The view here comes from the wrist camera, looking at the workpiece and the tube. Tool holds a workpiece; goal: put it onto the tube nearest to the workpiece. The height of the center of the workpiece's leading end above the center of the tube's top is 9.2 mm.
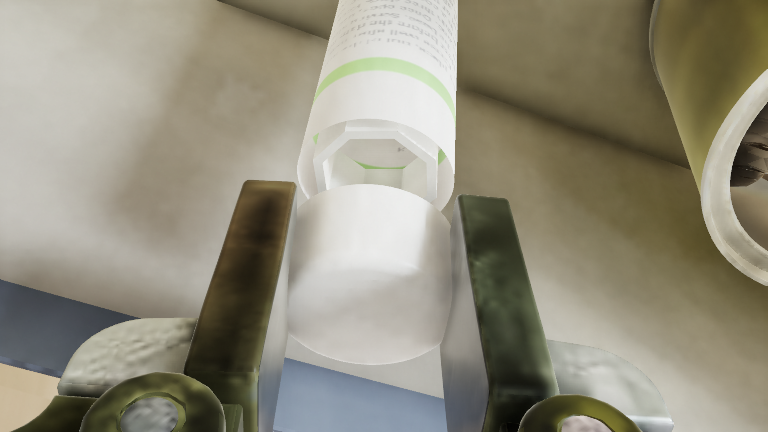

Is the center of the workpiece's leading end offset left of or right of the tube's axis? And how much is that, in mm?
Right, 0.4 mm
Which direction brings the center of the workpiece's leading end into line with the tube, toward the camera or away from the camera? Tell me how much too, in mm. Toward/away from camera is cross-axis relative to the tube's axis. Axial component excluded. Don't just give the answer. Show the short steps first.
Leading end at (371, 243), tube at (375, 179)
Gap along the axis ≈ 9.2 mm
Pushed straight on, it lands at (375, 200)
Its miss has a component of 21.1 px away from the camera
Scale that way ≈ 4.8 px/mm
Offset = 21.1 / 4.8 = 4.4 mm
So: Toward, 4.4 mm
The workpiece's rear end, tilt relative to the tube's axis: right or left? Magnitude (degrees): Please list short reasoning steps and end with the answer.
Leading end at (371, 243)
10 mm back along its center line: (367, 296)
If it were straight, that would be at (365, 296)
The difference has a component of 2.1 px right
At about 7.29 px/mm, that's 2.1 / 7.29 = 0.3 mm
Its rear end leans asin(0.3 / 10) = 2° that way, so its leading end points left
So: Right, 2°
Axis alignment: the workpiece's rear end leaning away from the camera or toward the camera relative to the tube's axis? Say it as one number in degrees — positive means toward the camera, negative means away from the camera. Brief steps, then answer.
Leading end at (371, 243)
10 mm back along its center line: (367, 296)
If it were straight, that would be at (365, 296)
The difference has a component of 0.1 px toward the camera
At about 4.64 px/mm, that's 0.1 / 4.64 = 0.0 mm
Its rear end leans asin(0.0 / 10) = 0° that way
So: 0
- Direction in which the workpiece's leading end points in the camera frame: [0.04, -0.70, 0.71]
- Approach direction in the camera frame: [0.07, -0.70, 0.71]
